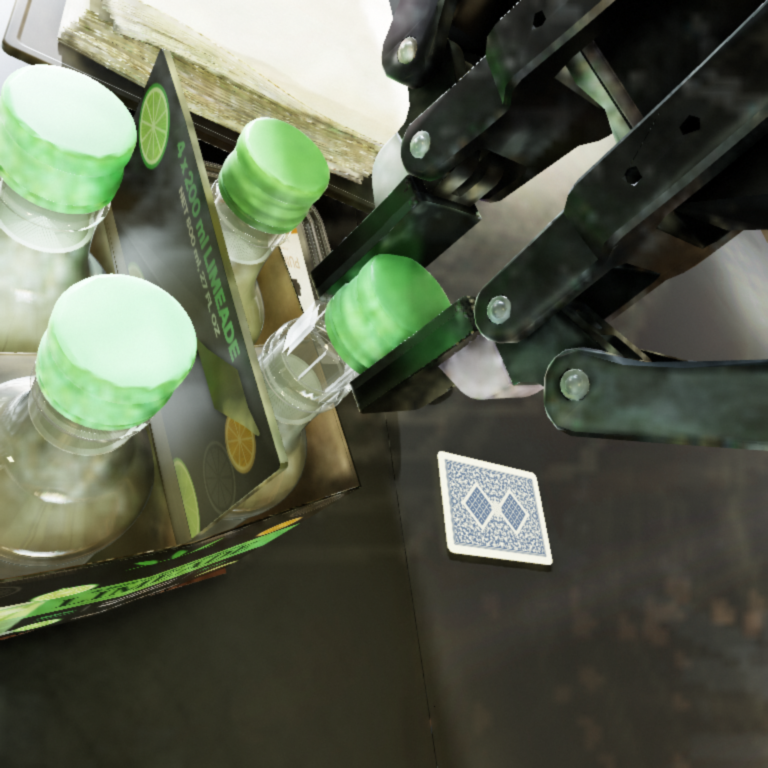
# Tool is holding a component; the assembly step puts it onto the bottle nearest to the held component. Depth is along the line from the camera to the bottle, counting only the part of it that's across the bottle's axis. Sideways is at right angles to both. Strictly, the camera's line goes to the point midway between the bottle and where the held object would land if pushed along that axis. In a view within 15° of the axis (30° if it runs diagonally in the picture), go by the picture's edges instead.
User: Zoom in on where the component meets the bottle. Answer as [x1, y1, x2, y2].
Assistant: [300, 240, 490, 430]
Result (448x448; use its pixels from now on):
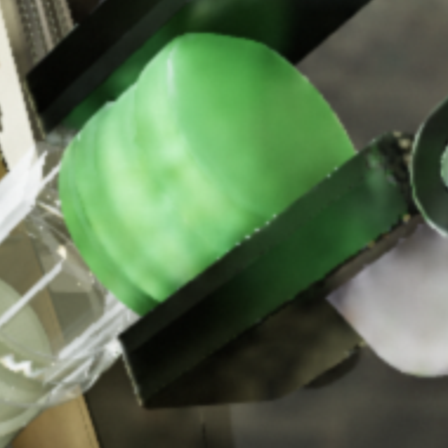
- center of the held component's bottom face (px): (159, 229)
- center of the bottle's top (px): (108, 213)
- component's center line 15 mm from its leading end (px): (255, 148)
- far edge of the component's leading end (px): (211, 180)
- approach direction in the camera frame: [-0.57, 0.43, 0.70]
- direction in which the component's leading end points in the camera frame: [-0.62, 0.46, 0.63]
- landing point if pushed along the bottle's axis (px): (144, 243)
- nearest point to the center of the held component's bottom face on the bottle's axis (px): (123, 199)
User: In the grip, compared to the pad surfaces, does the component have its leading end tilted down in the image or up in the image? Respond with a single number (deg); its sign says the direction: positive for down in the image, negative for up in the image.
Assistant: 0
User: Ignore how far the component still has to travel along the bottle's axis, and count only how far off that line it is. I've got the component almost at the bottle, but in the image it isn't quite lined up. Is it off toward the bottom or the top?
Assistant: bottom
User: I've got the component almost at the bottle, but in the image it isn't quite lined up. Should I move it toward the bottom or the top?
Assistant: top
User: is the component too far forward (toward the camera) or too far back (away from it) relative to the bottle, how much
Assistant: too far back, 1 mm
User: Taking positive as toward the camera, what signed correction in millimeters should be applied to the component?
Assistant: +1 mm
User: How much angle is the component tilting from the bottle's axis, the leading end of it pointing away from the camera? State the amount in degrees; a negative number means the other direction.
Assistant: -5
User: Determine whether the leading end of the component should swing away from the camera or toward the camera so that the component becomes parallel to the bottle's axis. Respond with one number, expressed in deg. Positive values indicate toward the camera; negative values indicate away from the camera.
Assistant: -5
